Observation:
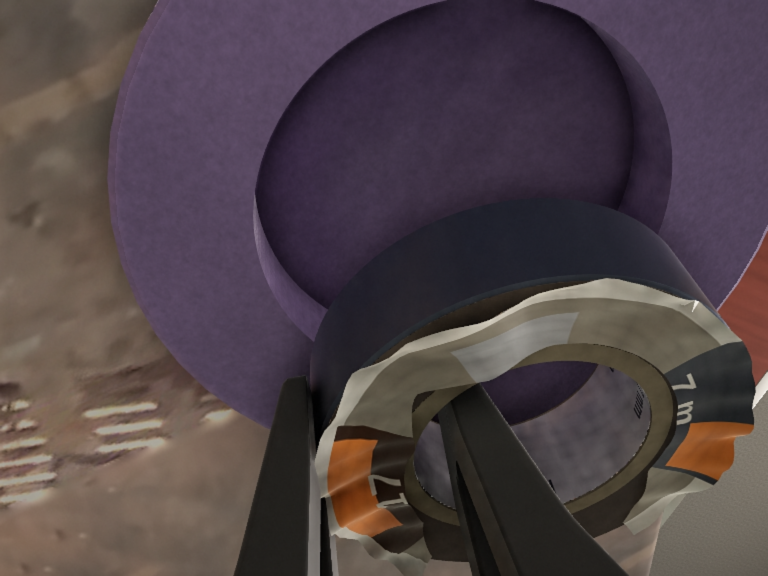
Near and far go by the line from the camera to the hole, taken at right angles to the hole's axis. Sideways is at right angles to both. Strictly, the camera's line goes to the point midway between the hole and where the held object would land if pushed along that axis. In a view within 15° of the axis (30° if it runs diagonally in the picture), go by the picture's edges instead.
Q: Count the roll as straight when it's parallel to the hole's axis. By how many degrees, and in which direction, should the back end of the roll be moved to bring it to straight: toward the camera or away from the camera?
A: 5°, toward the camera

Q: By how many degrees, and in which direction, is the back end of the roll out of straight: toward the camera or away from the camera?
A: 5°, away from the camera

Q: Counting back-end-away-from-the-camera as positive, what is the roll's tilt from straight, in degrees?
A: 5 degrees

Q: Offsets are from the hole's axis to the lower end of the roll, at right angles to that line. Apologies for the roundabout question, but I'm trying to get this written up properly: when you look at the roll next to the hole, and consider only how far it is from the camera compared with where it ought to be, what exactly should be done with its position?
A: Move it closer to the camera

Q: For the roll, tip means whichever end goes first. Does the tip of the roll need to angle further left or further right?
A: Further left
